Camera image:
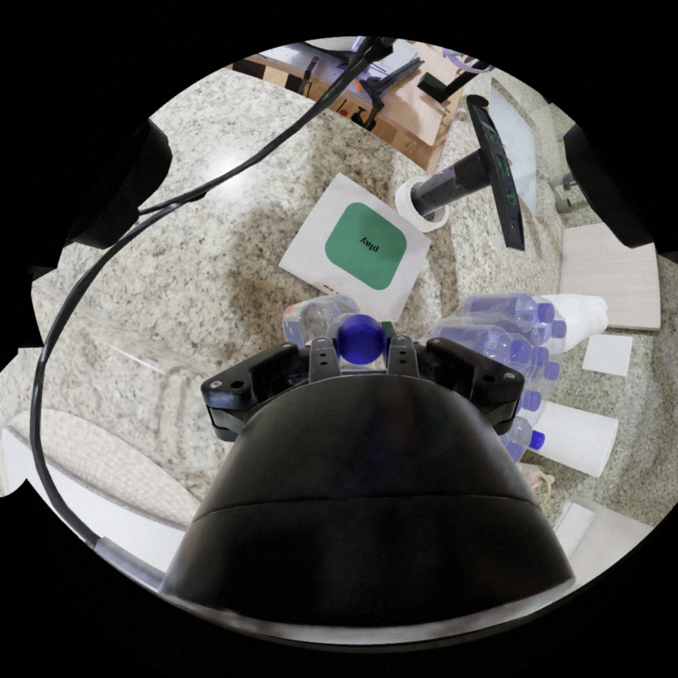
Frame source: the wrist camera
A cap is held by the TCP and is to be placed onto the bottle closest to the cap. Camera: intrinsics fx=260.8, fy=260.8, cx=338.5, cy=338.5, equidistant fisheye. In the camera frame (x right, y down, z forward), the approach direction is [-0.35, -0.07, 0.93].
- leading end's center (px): (360, 333)
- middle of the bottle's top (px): (353, 330)
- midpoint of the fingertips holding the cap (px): (360, 334)
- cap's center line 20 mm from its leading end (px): (361, 348)
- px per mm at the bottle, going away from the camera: 1.2
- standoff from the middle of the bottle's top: 11.4 mm
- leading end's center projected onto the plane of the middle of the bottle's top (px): (353, 333)
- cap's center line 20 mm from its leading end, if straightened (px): (373, 335)
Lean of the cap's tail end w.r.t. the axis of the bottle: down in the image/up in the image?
down
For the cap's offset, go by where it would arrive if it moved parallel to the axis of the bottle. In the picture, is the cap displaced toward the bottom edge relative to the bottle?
Yes
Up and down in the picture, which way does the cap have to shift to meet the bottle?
Up
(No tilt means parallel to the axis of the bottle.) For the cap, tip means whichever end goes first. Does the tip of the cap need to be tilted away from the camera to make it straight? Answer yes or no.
no
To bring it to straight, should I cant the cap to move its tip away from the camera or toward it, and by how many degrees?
Tip toward the camera, 20°
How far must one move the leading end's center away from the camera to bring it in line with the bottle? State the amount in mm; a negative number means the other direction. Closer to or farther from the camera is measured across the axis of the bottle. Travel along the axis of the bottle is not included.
-0.7
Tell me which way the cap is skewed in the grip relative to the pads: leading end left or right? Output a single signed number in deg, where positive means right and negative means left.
0
